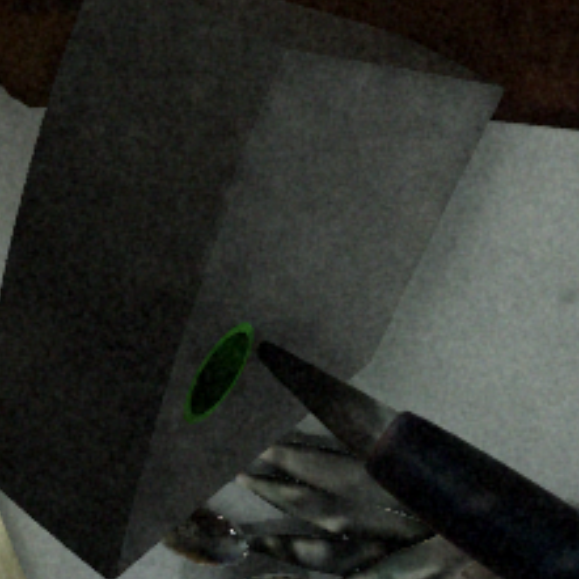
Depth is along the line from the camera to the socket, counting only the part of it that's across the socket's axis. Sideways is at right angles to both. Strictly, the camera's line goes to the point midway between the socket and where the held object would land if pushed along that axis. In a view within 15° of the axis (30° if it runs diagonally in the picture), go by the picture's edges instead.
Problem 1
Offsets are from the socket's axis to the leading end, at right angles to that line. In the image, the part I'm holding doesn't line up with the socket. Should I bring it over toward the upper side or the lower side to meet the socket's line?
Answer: lower

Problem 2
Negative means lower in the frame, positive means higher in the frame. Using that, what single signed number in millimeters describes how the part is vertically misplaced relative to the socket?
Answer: +5 mm

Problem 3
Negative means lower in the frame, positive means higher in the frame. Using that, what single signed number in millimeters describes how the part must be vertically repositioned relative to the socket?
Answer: -5 mm

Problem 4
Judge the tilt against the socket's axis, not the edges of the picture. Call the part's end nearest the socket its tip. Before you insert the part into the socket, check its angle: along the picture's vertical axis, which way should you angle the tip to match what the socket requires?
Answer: Down
